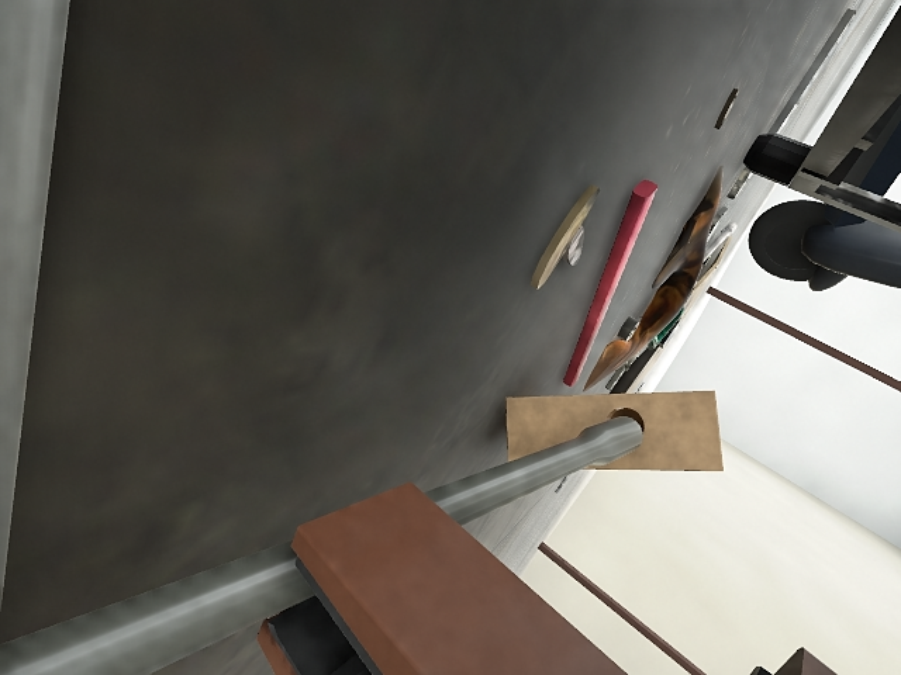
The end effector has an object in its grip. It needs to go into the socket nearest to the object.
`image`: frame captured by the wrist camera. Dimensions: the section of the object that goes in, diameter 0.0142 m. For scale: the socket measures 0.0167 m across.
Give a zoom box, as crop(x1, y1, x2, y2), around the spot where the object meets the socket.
crop(550, 350, 710, 510)
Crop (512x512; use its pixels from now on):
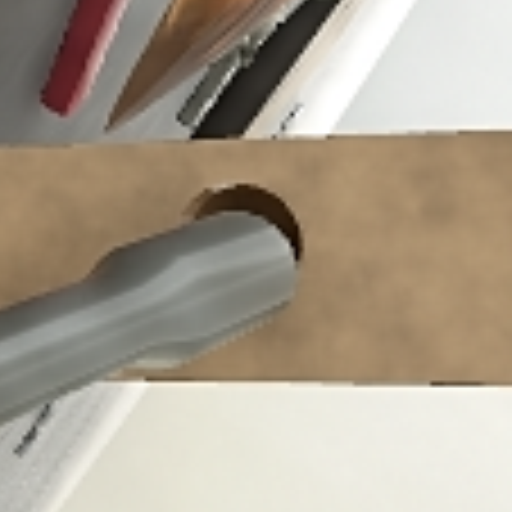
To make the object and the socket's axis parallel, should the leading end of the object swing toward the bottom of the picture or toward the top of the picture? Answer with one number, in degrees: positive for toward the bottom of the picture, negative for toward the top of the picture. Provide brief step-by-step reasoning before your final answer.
Leading end at [240, 267]
50 mm back along its center line: [53, 343]
If it were straight, that would be at [225, 285]
The difference has a component of 64.9 px toward the bottom of the picture
At about 10.18 px/mm, that's 64.9 / 10.18 = 6.4 mm
Its tail end leans asin(6.4 / 50) = 7° that way, so its leading end points toward the top of the picture
Answer: +7
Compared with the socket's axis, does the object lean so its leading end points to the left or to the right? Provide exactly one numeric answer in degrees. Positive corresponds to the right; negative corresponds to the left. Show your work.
Leading end at [240, 267]
50 mm back along its center line: [53, 343]
If it were straight, that would be at [225, 285]
The difference has a component of 178.2 px to the left
At about 10.4 px/mm, that's 178.2 / 10.4 = 17.1 mm
Its tail end leans asin(17.1 / 50) = 20° that way, so its leading end points to the right
Answer: +20
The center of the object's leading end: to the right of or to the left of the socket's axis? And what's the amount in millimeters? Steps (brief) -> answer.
Leading end at [240, 267], socket at [238, 242]
Gap along the axis ≈ 23.2 mm
Pushed straight in, it lands at [244, 261]
Its miss has a component of 5.3 px to the right
Scale that way ≈ 7.58 px/mm
Offset = 5.3 / 7.58 = 0.7 mm
Answer: 0.7 mm right
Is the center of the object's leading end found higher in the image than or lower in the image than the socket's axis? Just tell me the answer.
Lower
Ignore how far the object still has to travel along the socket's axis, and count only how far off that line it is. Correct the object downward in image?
No
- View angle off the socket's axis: 2°
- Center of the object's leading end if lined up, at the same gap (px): [233, 246]
